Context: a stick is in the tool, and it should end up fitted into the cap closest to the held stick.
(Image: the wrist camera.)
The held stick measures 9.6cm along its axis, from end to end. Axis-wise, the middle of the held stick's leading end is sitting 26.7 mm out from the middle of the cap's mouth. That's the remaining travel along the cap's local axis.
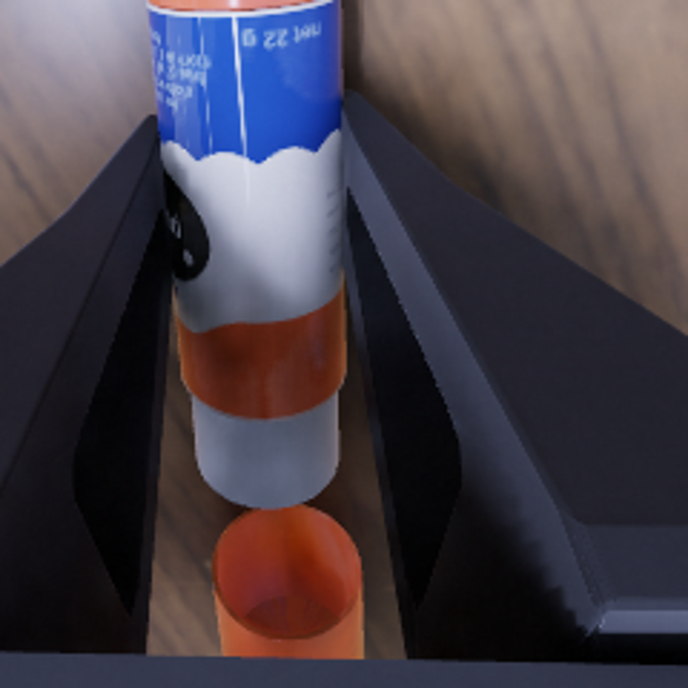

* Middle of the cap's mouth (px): x=285, y=564
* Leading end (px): x=266, y=449
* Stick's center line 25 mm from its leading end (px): x=260, y=325
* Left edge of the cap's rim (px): x=216, y=567
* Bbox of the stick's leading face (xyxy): [196, 400, 338, 509]
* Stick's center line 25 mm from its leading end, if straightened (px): x=256, y=326

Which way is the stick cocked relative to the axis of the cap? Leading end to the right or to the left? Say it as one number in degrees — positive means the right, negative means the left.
-1

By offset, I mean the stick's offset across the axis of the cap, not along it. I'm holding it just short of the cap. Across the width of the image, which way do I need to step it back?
To the right.

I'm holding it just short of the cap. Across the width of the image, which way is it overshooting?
To the left.

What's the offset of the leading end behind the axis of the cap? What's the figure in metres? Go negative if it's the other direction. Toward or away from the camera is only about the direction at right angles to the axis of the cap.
0.000

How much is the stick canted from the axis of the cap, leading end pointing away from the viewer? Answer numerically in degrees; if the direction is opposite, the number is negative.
-1
